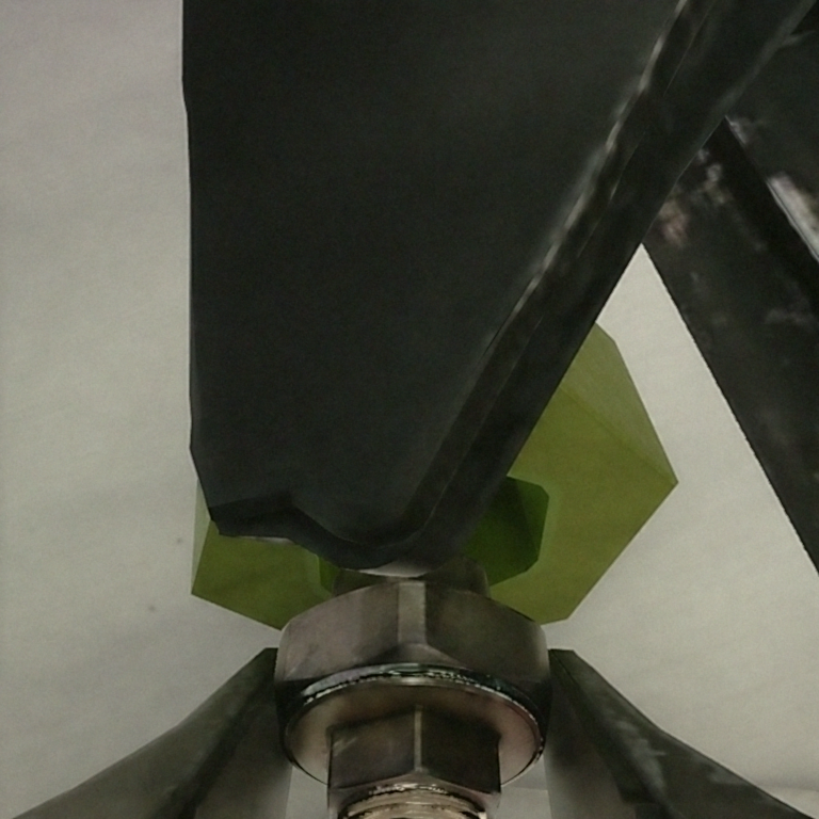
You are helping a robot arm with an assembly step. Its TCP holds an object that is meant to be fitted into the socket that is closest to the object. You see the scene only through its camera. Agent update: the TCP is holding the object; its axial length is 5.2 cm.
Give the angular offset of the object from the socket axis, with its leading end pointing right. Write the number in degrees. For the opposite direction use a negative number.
7.5
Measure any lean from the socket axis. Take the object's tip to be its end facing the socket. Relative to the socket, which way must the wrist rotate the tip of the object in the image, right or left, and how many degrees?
Left, 7.5 degrees
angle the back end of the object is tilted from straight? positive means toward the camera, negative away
+4.7°
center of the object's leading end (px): [413, 586]
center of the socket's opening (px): [431, 542]
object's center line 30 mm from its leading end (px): [412, 757]
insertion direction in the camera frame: [-0.13, -0.71, 0.69]
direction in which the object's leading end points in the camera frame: [0.01, -0.67, 0.74]
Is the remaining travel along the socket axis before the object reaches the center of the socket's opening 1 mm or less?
no
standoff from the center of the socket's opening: 8.9 mm
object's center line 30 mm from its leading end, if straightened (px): [440, 762]
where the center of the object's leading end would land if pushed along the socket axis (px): [407, 543]
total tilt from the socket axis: 8.8°
